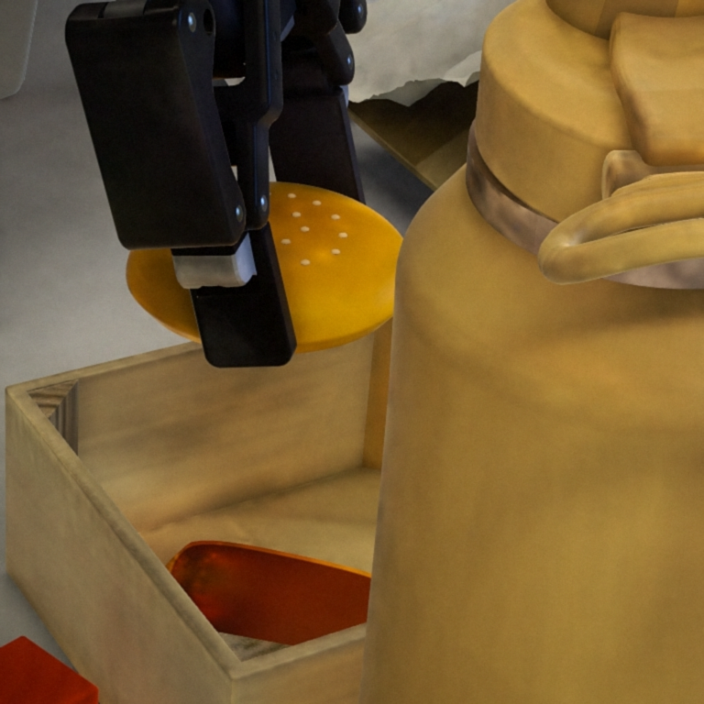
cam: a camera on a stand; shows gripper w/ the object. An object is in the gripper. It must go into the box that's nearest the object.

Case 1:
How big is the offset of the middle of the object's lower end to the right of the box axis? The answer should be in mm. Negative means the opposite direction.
-21.3
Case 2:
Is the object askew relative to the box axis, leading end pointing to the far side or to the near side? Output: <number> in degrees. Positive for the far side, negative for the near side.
-0.3
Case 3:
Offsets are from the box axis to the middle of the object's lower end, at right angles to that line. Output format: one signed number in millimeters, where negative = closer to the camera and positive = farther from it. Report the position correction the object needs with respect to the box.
-26.7
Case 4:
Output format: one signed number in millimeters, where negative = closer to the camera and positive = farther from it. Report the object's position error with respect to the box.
26.7
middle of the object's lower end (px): [269, 288]
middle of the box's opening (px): [341, 455]
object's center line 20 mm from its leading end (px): [272, 221]
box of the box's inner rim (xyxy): [23, 292, 678, 661]
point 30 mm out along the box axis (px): [349, 357]
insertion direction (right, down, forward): [-0.06, 0.84, 0.53]
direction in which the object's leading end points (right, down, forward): [-0.05, 0.85, 0.53]
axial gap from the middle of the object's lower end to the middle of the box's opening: 32.5 mm
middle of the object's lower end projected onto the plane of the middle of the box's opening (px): [264, 393]
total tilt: 0.7°
